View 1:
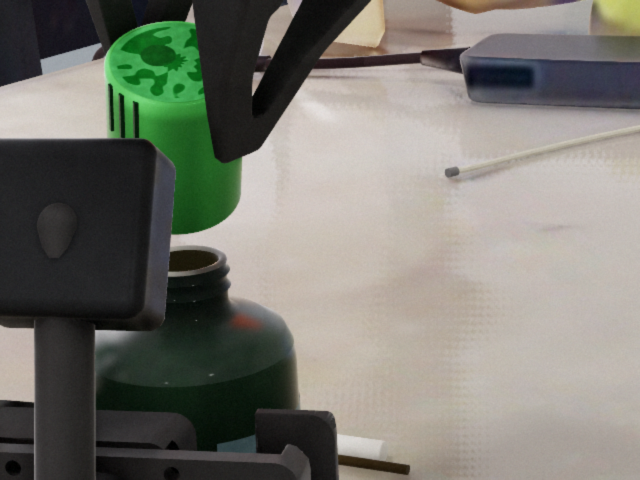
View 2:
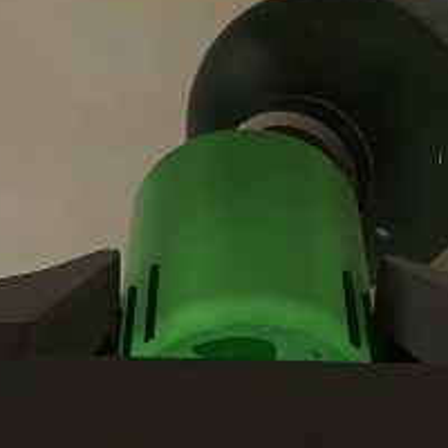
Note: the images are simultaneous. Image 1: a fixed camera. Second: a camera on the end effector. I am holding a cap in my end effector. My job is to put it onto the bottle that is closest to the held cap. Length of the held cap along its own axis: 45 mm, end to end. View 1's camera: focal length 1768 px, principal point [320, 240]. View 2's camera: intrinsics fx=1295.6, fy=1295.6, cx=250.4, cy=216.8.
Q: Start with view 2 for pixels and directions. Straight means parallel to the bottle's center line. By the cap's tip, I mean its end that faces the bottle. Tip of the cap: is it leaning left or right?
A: Left.
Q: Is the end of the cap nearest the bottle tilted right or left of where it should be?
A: left
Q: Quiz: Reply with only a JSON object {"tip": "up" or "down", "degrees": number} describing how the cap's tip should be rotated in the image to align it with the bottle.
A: {"tip": "down", "degrees": 16}
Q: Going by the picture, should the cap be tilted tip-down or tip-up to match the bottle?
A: tip-down
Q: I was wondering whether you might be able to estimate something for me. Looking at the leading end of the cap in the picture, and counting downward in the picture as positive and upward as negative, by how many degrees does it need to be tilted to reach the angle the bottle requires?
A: +16°
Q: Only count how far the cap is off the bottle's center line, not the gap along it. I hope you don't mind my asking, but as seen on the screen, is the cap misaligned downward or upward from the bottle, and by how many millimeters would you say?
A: Downward, 1 mm
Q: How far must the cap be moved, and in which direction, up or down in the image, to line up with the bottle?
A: 1 mm up
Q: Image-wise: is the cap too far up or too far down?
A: Too far down
